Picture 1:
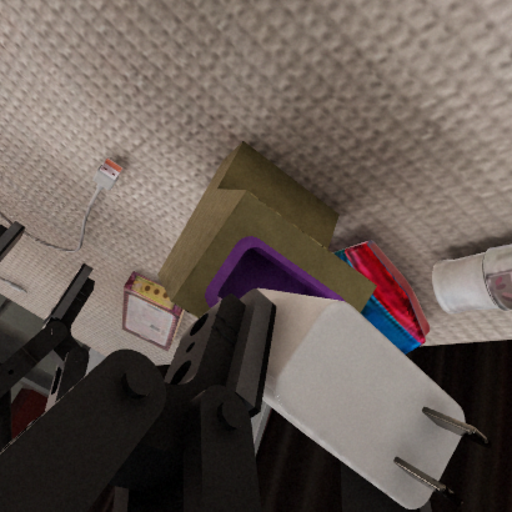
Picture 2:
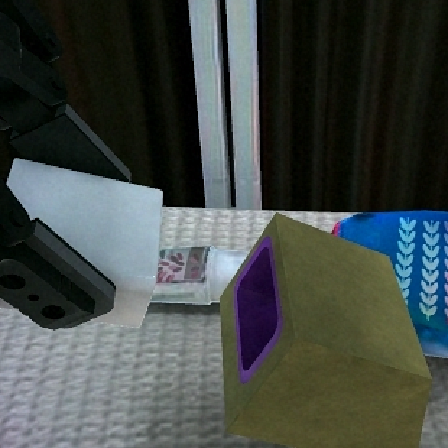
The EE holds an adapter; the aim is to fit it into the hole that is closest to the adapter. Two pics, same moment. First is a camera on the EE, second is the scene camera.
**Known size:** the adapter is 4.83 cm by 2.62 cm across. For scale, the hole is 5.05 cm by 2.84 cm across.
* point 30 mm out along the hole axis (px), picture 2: (185, 283)
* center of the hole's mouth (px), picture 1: (280, 303)
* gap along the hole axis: 49 mm
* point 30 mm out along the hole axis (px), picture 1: (307, 322)
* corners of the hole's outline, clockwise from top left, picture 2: (267, 241), (279, 327), (243, 377), (236, 288)
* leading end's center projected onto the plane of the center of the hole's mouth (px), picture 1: (245, 320)
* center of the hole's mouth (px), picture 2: (255, 305)
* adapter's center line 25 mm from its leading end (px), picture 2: (75, 242)
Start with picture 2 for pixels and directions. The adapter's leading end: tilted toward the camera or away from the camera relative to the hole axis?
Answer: toward
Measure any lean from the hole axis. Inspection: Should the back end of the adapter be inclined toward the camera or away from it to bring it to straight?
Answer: The back end should be inclined 5° toward the camera.
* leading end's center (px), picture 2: (151, 256)
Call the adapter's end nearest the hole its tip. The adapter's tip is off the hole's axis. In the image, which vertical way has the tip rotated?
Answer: Up
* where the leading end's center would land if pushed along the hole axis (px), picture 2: (274, 296)
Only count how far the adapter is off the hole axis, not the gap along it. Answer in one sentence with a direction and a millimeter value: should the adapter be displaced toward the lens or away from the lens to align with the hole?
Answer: It should be displaced 15 mm away from the lens.
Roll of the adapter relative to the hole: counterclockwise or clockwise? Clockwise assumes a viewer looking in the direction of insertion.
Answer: clockwise
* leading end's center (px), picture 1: (285, 362)
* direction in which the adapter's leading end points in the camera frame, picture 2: [0.89, 0.21, 0.40]
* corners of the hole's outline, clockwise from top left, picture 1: (251, 241), (342, 305), (307, 361), (212, 300)
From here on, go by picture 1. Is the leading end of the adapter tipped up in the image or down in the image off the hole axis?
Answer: down
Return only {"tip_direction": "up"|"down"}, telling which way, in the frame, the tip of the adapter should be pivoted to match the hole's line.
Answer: {"tip_direction": "up"}
